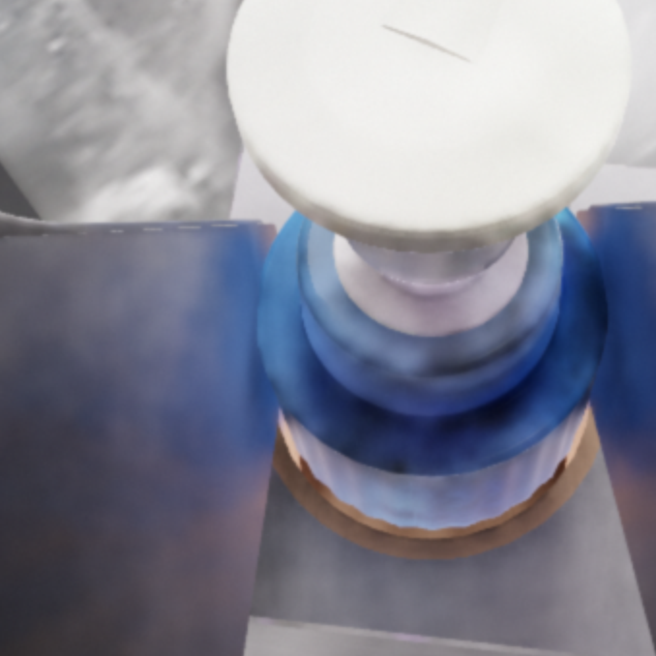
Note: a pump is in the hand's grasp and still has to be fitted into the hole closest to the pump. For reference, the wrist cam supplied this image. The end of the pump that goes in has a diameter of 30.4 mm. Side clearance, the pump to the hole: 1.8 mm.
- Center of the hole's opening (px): (432, 378)
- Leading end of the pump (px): (433, 378)
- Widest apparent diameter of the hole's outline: 316 px
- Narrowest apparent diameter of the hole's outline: 299 px
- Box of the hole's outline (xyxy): [275, 237, 591, 537]
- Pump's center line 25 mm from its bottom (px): (432, 276)
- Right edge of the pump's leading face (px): (586, 379)
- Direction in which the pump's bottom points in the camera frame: [0.03, 0.47, 0.88]
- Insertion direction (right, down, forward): [0.03, 0.47, 0.88]
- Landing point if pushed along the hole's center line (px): (433, 404)

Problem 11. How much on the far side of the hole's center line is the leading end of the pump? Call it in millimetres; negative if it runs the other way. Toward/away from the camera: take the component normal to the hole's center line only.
-2.9

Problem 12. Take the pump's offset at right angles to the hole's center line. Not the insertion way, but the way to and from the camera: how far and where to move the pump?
2.9 mm farther from the camera
